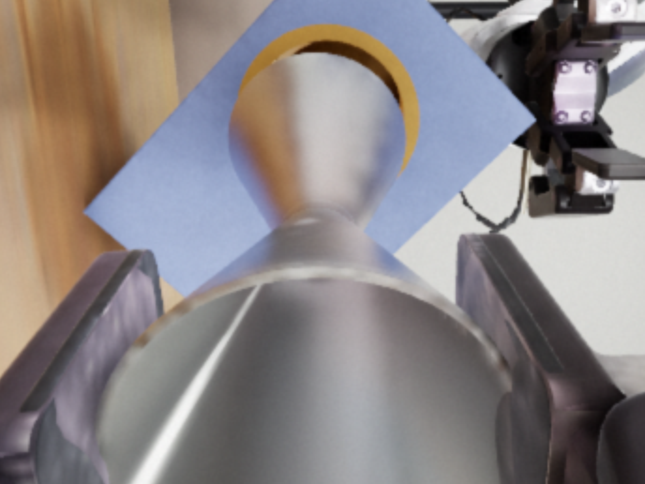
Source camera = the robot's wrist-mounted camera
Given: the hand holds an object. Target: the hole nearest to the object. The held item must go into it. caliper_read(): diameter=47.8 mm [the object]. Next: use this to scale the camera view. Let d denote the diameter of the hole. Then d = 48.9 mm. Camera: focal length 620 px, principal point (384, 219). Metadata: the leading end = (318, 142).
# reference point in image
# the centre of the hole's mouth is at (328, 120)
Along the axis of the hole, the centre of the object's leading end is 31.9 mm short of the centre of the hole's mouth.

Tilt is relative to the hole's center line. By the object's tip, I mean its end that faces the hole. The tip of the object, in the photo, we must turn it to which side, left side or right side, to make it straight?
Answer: right

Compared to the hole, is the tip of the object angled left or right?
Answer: Left.

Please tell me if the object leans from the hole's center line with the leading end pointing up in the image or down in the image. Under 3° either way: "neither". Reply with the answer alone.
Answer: up

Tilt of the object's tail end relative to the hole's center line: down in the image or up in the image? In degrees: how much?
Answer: 6° down

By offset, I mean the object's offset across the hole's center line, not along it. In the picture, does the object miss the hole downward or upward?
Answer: It misses downward in the picture.

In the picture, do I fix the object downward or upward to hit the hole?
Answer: Fix it upward in the picture.
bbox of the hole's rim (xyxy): [251, 40, 404, 194]
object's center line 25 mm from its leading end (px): (318, 171)
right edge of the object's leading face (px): (405, 140)
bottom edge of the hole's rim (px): (330, 194)
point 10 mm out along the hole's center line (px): (325, 124)
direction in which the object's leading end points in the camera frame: [-0.10, -0.38, 0.92]
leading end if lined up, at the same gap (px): (319, 135)
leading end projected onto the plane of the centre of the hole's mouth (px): (327, 126)
